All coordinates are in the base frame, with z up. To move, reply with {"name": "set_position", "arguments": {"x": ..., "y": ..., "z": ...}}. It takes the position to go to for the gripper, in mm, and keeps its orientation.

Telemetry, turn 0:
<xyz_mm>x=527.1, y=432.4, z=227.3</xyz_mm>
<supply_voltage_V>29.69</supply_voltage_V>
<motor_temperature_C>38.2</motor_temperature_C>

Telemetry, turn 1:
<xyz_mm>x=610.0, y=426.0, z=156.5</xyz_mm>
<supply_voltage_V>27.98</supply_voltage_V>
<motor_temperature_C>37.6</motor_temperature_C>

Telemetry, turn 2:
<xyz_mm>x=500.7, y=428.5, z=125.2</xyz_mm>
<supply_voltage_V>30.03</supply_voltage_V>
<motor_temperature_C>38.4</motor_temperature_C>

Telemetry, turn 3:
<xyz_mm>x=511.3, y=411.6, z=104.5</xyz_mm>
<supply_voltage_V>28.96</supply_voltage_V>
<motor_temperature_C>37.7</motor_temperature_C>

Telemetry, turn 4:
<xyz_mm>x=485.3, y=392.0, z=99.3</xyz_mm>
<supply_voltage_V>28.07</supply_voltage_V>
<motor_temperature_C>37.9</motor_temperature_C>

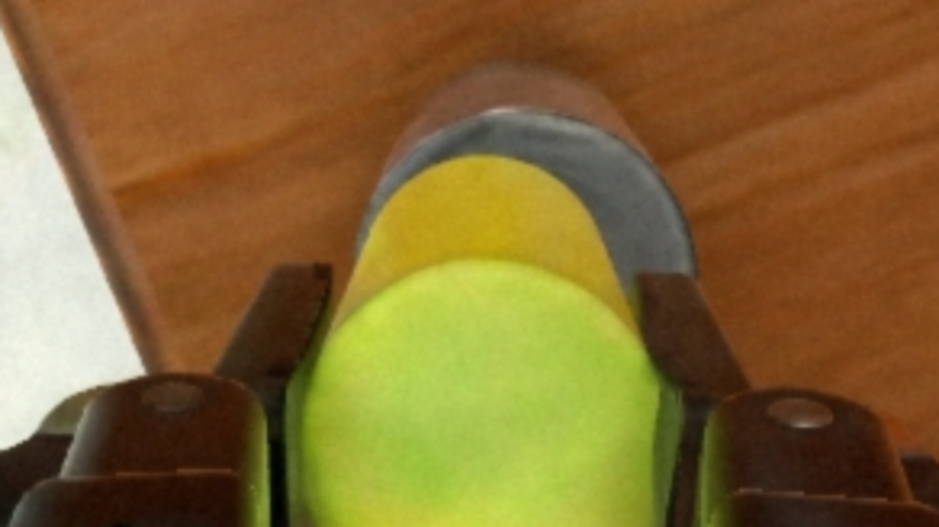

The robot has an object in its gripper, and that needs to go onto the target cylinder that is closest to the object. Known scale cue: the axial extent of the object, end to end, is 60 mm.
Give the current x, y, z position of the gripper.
x=485.3, y=392.0, z=99.3
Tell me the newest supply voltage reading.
28.07 V
